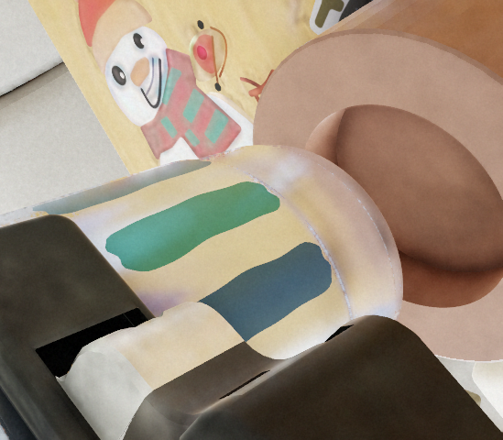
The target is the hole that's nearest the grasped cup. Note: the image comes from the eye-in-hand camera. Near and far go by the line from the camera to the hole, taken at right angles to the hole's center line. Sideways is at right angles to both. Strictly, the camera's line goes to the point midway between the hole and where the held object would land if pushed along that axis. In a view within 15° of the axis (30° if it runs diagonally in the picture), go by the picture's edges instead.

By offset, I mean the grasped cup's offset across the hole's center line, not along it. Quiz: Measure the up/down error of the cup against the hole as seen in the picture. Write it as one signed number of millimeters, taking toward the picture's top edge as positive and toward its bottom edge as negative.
+9 mm
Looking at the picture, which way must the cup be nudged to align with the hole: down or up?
Down
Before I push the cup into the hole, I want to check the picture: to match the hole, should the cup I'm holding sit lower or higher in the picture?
lower
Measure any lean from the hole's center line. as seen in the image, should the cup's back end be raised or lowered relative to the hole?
it should be lowered.
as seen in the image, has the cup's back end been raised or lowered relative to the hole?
it's been raised.
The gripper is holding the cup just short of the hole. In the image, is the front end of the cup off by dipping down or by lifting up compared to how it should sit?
down
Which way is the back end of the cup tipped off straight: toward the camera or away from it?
The back end is tipped toward the camera.
